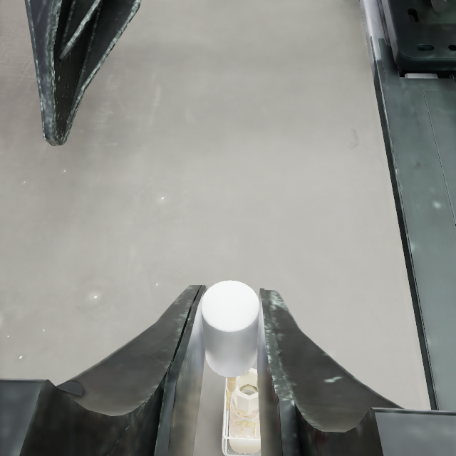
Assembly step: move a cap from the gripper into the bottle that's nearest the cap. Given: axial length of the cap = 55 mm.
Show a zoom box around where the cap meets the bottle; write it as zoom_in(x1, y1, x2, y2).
zoom_in(190, 340, 290, 440)
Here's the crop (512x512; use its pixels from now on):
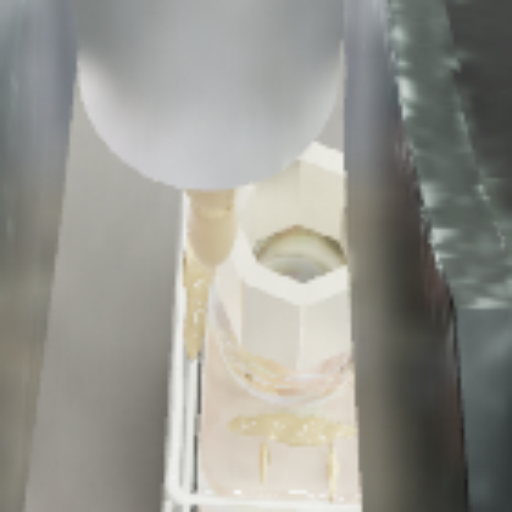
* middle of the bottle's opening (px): [301, 220]
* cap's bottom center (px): [213, 248]
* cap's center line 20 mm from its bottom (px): [210, 119]
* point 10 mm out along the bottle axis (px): [304, 173]
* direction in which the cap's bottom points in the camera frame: [0.01, 0.63, 0.78]
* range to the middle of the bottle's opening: 18.3 cm
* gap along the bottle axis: 1.3 mm
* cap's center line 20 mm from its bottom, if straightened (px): [210, 151]
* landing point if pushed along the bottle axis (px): [213, 253]
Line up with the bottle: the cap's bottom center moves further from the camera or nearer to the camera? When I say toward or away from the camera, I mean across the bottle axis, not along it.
further
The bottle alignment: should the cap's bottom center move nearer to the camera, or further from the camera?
further
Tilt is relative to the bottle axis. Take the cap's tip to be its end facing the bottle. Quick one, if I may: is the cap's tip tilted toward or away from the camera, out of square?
Toward
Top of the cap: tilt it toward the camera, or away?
Toward
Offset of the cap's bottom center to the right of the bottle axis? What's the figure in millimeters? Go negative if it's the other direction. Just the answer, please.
-5.8
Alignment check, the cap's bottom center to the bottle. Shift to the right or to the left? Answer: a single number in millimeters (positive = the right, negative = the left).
5.8
